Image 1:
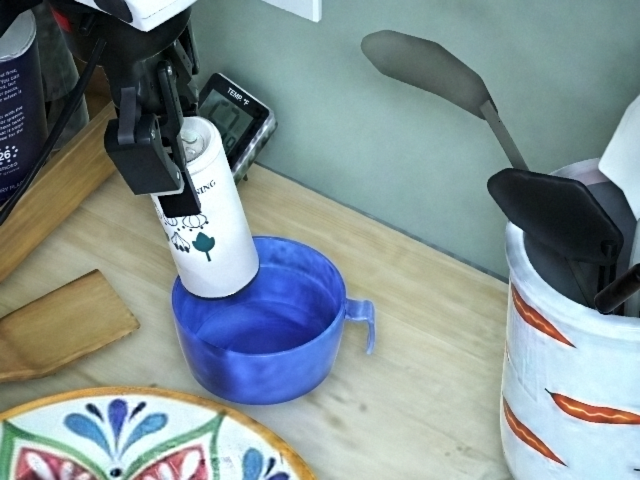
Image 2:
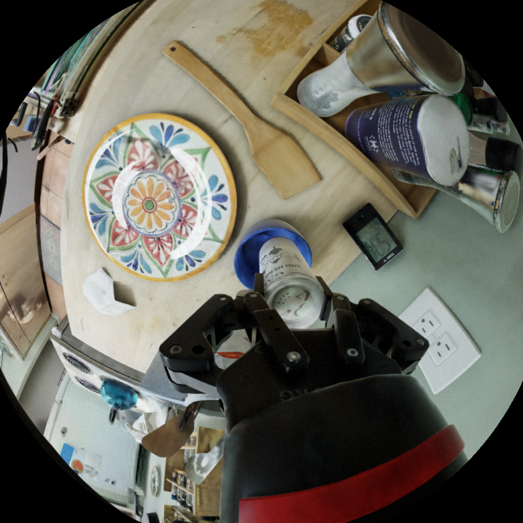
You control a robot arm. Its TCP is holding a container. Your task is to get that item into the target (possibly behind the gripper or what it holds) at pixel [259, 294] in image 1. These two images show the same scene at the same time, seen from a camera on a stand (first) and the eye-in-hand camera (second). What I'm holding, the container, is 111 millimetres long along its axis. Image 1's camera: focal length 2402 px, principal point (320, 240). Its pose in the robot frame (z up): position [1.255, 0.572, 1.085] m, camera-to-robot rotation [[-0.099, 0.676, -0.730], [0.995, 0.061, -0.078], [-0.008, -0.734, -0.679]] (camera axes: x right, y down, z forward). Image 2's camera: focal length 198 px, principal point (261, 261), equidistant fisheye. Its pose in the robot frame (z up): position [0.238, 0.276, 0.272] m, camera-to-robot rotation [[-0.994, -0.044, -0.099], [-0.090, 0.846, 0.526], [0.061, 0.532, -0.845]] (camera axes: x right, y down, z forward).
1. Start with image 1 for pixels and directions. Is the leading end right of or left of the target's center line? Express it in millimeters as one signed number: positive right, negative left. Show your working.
Leading end at (220, 271), target at (259, 294)
Gap along the axis ≈ 15.9 mm
Pushed straight in, it lands at (221, 289)
Its miss has a component of 37.3 px left
Scale that way ≈ 1.61 px/mm
Offset = 37.3 / 1.61 = 23.2 mm
So: -23.2
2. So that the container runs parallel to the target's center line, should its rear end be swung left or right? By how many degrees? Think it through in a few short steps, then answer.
Leading end at (220, 271)
50 mm back along its center line: (202, 215)
If it were straight, that would be at (217, 211)
The difference has a component of 15.7 px left
At about 1.66 px/mm, that's 15.7 / 1.66 = 9.5 mm
Its rear end leans asin(9.5 / 50) = 11° that way, so its leading end points right
So: 11° right
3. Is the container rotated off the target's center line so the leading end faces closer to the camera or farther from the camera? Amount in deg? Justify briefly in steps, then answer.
Leading end at (220, 271)
50 mm back along its center line: (202, 215)
If it were straight, that would be at (217, 211)
The difference has a component of 2.1 px closer to the camera
At about 1.11 px/mm, that's 2.1 / 1.11 = 1.9 mm
Its rear end leans asin(1.9 / 50) = 2° that way, so its leading end points farther from the camera
So: 2° farther
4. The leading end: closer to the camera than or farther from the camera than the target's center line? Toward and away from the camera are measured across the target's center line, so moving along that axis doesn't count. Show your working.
Image 1: leading end at (220, 271), target at (259, 294)
Image 2: leading end at (279, 256), target at (273, 265)
Let g be the gap along the axis, d the offset away from image 1's camera, and s the offset to the right in image 1
s ≈ -23.1 mm
In image 1 it looks 15.1 mm out along the axis: 0.72 g + 0.69 d + 0.01 s = 15.1
In image 2 it looks 8.8 mm across the axis (right is positive): 0.99 d - 0.14 s = 8.8
Solving: g = 15.9 mm, d = 5.6 mm
So: Farther
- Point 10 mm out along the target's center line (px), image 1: (258, 282)
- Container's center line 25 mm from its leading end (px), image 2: (281, 263)
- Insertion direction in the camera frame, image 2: [-0.06, -0.53, 0.84]
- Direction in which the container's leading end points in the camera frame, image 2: [-0.01, -0.37, 0.93]
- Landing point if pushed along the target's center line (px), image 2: (277, 249)
